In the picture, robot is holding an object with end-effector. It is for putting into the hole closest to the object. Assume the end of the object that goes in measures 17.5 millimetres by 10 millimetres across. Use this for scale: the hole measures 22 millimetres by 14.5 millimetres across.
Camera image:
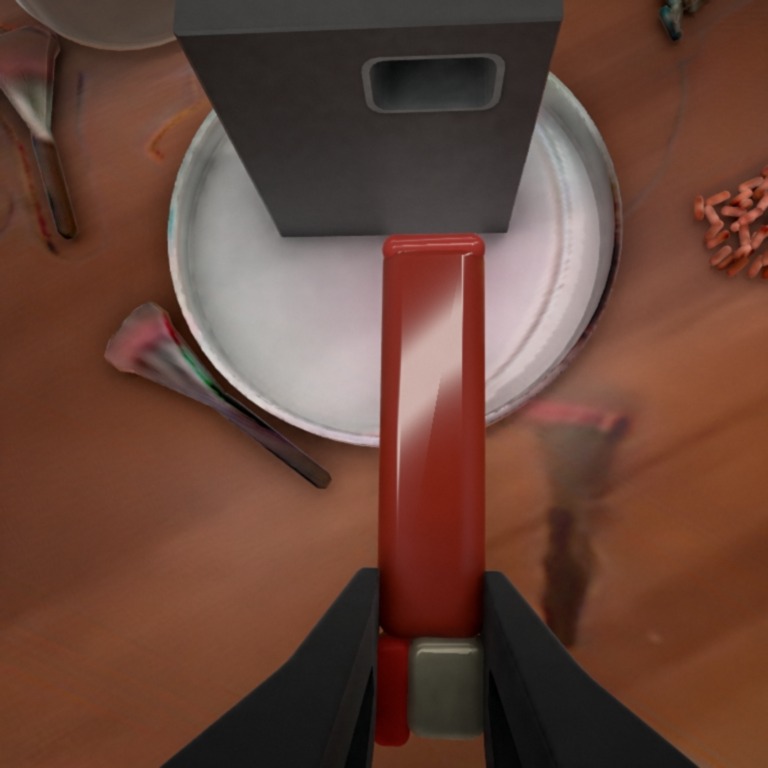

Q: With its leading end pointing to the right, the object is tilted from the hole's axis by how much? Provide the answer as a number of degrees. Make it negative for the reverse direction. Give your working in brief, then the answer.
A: Leading end at x=433, y=240
50 mm back along its center line: x=431, y=533
If it were straight, that would be at x=435, y=534
The difference has a component of 4.0 px to the left
At about 6.2 px/mm, that's 4.0 / 6.2 = 0.6 mm
Its back end leans asin(0.6 / 50) = 1° that way, so its leading end points to the right
Answer: 1

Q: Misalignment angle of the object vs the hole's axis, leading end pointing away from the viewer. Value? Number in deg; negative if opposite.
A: -3

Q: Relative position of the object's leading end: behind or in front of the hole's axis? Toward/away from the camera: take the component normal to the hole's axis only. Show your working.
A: Leading end at x=433, y=240, hole at x=432, y=85
Gap along the axis ≈ 28.4 mm
Pushed straight in, it lands at x=432, y=93
Its miss has a component of 8.1 px away from the viewer
Scale that way ≈ 3.37 px/mm
Offset = 8.1 / 3.37 = 2.4 mm
Answer: Behind

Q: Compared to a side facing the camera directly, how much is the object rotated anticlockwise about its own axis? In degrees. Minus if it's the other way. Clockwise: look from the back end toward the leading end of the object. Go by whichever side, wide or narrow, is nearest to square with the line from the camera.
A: 1
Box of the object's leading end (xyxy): [382, 229, 484, 250]
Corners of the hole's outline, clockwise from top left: x=367, y=61, x=498, y=56, x=491, y=107, x=374, y=110
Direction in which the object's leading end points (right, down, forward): [0.02, -0.99, 0.14]
